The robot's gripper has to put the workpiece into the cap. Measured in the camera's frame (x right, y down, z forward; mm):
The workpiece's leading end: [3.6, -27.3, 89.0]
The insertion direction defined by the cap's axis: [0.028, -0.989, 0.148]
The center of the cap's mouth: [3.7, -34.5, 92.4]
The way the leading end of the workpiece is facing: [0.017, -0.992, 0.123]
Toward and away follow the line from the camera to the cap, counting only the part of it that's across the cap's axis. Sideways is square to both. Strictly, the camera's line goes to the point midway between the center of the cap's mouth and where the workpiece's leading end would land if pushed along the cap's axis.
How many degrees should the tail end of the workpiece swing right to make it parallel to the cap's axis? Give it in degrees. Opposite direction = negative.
-1
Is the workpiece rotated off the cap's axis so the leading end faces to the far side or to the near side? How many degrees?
near side, 1°
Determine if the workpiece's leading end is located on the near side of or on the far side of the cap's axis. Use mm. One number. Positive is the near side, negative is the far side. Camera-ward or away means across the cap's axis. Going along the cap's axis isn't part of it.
+2.3
